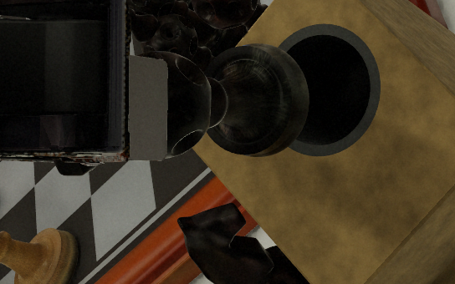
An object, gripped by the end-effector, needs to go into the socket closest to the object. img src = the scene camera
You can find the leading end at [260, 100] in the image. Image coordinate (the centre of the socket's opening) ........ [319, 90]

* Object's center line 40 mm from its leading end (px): [178, 100]
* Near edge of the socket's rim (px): [369, 99]
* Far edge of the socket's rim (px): [272, 81]
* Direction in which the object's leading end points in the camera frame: [0.45, -0.03, 0.89]
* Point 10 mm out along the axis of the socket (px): [303, 86]
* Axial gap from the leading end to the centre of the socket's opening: 28.2 mm
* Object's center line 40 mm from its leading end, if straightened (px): [177, 85]
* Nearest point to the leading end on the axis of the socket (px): [271, 79]
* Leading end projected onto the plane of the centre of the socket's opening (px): [309, 109]

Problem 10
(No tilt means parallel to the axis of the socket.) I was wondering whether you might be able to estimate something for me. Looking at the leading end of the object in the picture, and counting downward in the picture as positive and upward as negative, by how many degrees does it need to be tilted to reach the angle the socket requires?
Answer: +5.1°

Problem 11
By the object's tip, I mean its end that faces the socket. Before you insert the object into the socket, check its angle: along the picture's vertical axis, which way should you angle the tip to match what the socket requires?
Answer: Down

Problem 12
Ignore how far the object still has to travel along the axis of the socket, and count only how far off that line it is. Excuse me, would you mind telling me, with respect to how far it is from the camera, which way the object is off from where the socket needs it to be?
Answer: Too far from the camera

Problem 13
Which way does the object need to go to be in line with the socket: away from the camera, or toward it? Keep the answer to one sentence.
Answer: It needs to go toward the camera.

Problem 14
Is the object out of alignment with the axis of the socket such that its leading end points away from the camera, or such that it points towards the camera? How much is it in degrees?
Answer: Away, 1.4°

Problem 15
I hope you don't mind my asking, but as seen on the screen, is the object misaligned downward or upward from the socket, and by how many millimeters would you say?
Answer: Downward, 5.9 mm

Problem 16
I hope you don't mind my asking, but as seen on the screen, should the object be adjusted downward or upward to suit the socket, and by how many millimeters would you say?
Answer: Upward, 5.9 mm
